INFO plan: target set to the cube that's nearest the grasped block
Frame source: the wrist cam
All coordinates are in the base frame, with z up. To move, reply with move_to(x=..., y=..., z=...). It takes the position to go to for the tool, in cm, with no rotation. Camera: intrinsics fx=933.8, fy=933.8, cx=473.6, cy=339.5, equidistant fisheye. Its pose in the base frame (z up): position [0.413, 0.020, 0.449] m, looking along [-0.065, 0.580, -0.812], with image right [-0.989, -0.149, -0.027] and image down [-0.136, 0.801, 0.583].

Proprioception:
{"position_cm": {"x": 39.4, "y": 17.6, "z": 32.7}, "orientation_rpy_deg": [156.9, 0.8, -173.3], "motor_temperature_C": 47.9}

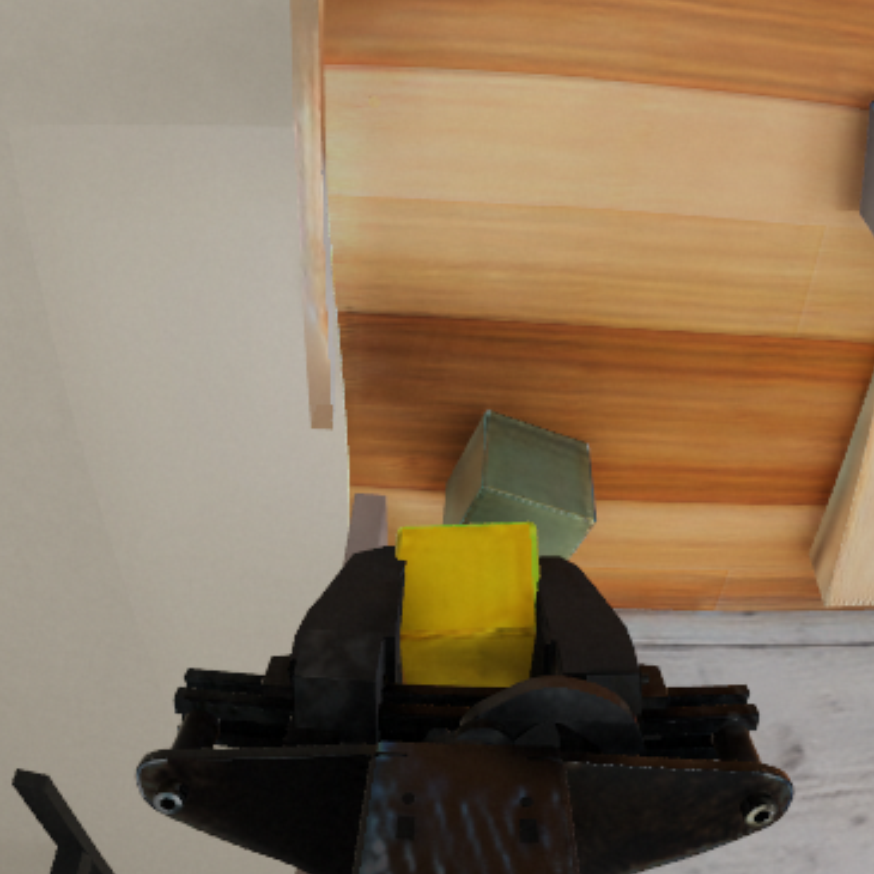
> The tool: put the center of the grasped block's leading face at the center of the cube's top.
move_to(x=38.1, y=19.1, z=30.5)
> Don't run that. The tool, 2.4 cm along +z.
move_to(x=39.4, y=17.6, z=35.1)
